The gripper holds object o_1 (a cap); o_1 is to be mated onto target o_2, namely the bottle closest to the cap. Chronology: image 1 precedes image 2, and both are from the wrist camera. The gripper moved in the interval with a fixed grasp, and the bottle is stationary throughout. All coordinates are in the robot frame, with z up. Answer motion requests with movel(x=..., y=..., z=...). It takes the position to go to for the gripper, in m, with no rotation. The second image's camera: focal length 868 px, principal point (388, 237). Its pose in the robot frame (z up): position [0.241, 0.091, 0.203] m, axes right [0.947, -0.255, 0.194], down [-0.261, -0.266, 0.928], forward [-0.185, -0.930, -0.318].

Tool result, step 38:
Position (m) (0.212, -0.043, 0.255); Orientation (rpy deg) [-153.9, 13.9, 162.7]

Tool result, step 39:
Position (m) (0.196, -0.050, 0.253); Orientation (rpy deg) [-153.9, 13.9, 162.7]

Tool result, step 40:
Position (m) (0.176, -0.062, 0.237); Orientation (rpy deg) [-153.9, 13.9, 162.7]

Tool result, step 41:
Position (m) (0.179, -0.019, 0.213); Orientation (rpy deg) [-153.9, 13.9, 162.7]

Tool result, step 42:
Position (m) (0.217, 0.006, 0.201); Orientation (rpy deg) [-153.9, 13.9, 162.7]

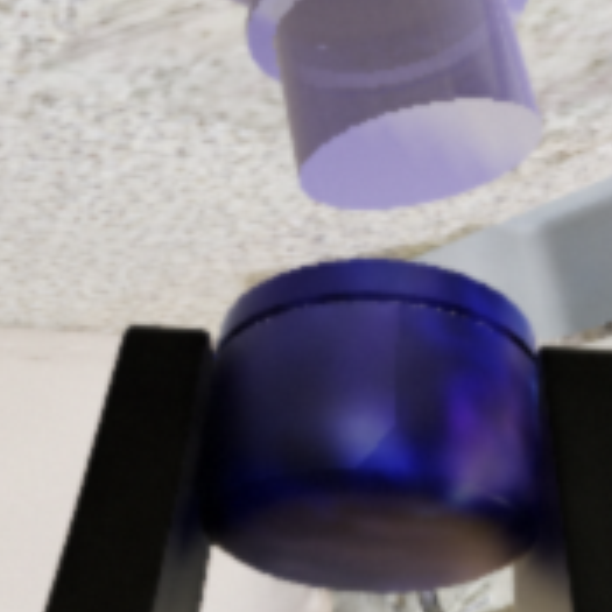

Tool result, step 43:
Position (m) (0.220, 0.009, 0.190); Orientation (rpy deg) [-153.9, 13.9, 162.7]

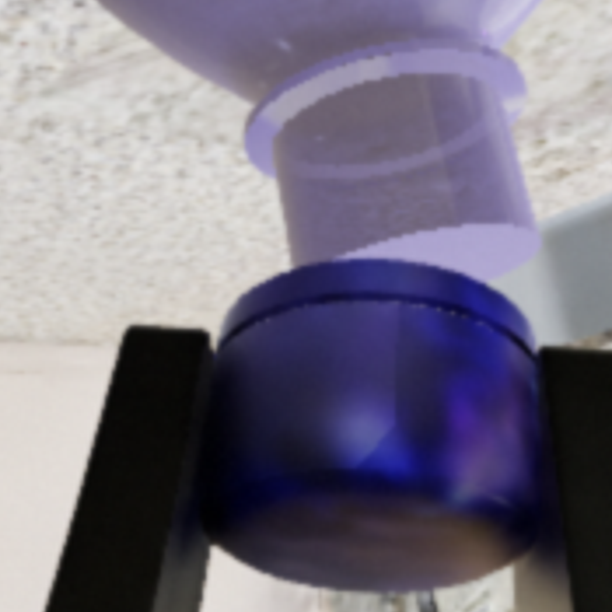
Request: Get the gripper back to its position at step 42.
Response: movel(x=0.217, y=0.006, z=0.201)
